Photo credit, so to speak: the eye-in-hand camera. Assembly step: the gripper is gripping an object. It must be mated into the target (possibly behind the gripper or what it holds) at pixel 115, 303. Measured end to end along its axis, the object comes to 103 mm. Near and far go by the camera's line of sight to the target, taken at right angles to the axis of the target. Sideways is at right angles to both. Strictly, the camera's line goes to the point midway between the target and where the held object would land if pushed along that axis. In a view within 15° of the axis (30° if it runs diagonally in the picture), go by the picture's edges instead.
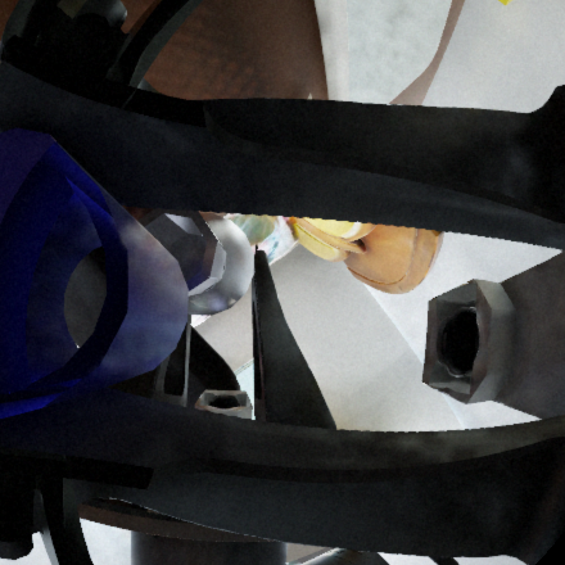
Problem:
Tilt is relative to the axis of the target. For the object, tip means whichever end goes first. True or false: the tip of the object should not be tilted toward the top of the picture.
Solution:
False
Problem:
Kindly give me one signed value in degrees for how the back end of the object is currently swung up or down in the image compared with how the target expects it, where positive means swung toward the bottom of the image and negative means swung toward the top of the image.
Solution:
-7.7°
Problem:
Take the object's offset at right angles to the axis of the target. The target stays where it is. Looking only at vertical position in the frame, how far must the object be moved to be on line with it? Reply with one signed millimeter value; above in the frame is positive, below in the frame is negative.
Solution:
-9.4 mm
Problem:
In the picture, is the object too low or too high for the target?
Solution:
It's too high in the picture.
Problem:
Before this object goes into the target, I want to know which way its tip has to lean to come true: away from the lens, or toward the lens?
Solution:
Away from the lens
